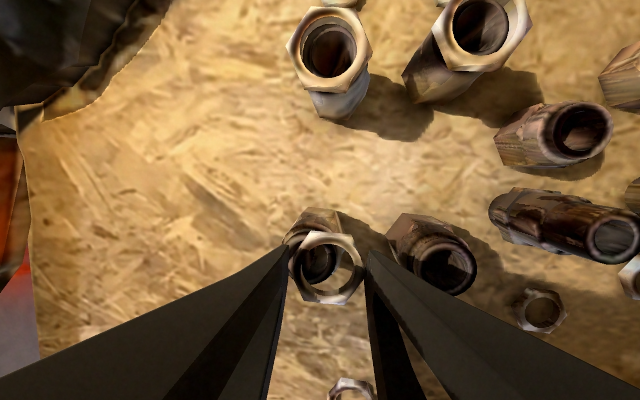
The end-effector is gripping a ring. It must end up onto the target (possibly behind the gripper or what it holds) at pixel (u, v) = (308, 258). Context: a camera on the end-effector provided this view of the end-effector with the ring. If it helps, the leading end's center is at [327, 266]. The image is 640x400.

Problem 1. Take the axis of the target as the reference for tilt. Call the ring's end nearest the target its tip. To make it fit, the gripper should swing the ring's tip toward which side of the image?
Right

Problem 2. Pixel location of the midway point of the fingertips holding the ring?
[327, 262]

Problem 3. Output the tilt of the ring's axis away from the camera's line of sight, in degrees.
21.0

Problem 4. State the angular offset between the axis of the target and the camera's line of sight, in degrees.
21.5

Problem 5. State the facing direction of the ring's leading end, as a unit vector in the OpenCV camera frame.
[0.00, -0.10, 0.99]

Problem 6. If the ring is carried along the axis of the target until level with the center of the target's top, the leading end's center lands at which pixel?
[327, 263]
